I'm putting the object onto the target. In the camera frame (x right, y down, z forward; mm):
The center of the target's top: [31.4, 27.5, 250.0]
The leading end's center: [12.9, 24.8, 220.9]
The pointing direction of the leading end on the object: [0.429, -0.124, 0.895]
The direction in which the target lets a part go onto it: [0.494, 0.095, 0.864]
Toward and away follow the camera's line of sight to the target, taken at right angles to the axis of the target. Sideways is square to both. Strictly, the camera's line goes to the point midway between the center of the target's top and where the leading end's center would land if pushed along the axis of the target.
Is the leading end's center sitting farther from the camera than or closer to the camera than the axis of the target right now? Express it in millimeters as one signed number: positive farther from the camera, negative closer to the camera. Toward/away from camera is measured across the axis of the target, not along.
2
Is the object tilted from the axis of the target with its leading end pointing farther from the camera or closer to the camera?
Farther
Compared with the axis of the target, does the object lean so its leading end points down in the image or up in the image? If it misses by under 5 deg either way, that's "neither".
Up
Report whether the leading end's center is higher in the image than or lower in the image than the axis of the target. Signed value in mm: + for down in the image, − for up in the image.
0
